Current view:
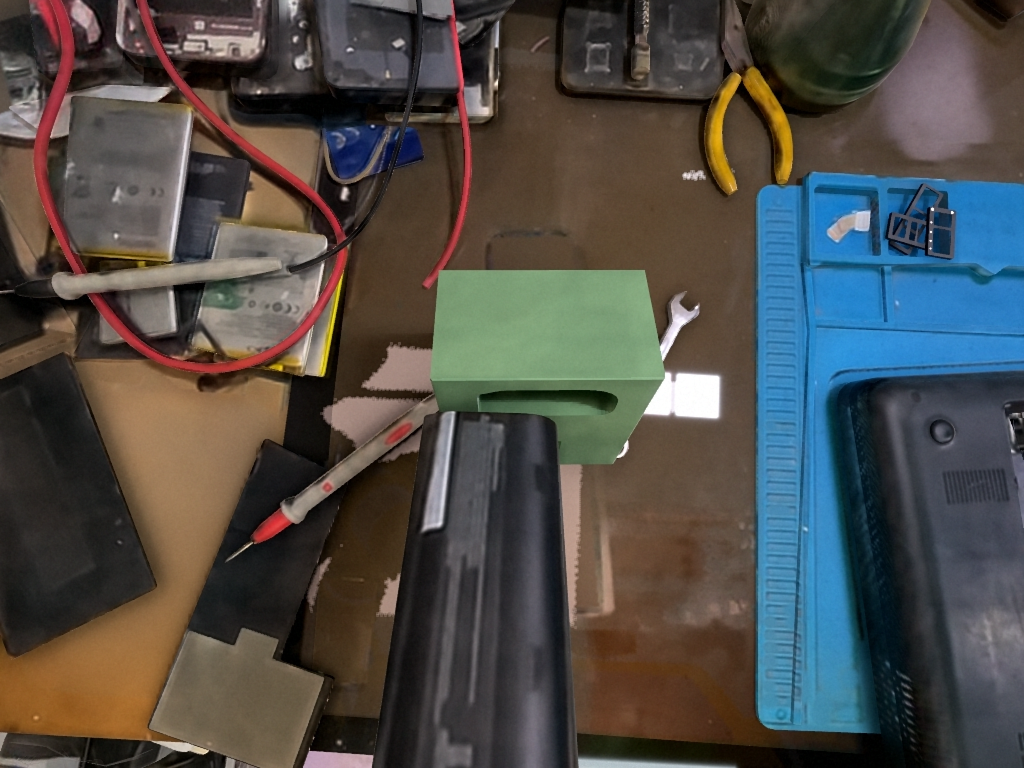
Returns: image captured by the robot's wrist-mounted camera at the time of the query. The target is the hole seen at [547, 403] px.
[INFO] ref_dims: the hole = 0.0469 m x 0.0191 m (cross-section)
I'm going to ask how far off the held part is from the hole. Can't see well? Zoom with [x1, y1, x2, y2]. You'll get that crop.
[240, 280, 690, 730]
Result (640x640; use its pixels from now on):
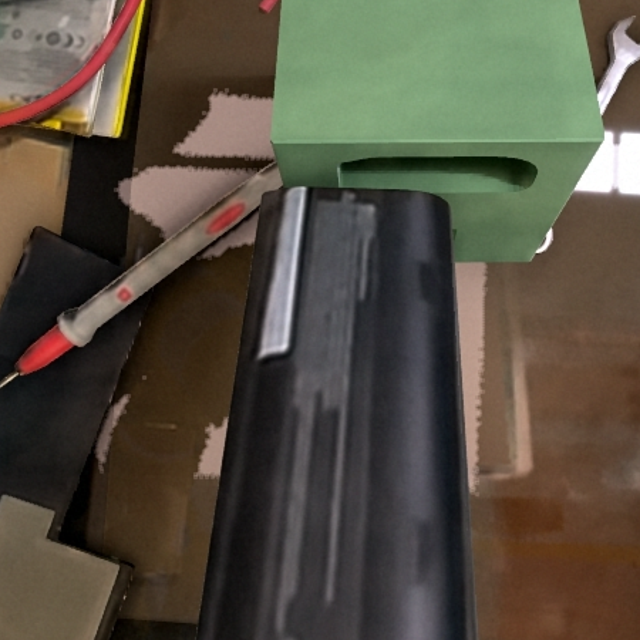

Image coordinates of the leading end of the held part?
(358, 206)

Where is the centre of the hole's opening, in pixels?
(437, 175)

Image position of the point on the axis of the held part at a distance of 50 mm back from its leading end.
(349, 418)

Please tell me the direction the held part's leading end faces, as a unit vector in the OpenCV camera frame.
[0.01, -0.79, 0.62]

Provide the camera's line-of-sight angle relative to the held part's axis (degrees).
57 degrees

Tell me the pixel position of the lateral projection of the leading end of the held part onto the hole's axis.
(438, 189)

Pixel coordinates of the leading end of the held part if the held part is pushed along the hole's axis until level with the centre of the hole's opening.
(358, 194)

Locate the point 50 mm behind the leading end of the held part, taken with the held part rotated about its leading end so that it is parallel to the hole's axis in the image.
(356, 426)

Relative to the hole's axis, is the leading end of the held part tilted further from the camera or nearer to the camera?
Further

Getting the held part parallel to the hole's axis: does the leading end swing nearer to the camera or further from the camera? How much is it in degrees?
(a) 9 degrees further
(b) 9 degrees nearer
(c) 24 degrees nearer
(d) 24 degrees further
b

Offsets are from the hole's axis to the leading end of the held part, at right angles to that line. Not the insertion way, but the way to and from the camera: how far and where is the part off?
9.3 mm too far from the camera

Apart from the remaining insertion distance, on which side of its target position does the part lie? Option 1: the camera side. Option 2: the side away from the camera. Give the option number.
2

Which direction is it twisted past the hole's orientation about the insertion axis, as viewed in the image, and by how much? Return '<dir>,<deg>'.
clockwise,2

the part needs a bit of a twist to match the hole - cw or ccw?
ccw
